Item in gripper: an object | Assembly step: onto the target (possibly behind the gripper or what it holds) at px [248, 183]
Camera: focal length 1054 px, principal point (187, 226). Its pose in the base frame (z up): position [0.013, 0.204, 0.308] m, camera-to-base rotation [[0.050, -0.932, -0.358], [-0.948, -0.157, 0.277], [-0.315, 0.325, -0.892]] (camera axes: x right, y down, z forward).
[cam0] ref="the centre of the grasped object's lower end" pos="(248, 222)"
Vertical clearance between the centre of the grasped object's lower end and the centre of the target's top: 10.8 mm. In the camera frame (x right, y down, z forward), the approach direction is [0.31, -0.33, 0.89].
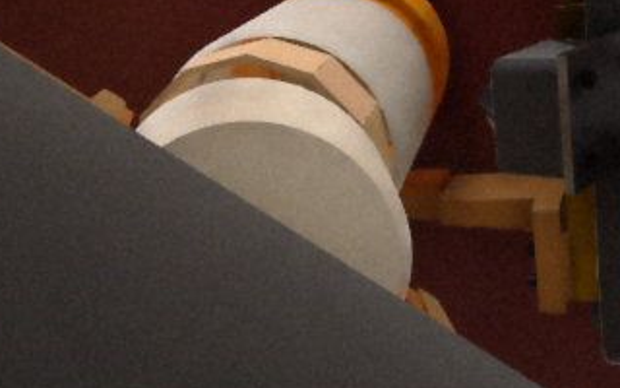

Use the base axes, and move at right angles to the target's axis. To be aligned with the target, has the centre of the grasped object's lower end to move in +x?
Yes
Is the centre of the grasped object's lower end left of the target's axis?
No
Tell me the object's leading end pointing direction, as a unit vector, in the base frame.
[-0.03, 0.26, -0.97]
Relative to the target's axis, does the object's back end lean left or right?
Right
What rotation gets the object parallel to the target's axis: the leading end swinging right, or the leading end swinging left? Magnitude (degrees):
15° right
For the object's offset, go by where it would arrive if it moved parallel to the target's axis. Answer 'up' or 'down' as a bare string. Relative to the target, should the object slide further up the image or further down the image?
up
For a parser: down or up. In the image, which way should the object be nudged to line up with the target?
up
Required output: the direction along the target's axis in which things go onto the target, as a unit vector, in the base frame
[0.00, 0.00, -1.00]
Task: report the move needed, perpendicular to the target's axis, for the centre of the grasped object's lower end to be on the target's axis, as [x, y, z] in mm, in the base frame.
[3.5, 3.1, 0.0]
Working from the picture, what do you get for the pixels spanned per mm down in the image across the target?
5.2
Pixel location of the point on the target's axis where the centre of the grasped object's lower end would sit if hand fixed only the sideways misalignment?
(232, 201)
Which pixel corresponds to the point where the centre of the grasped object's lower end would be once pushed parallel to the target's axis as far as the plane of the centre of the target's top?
(263, 203)
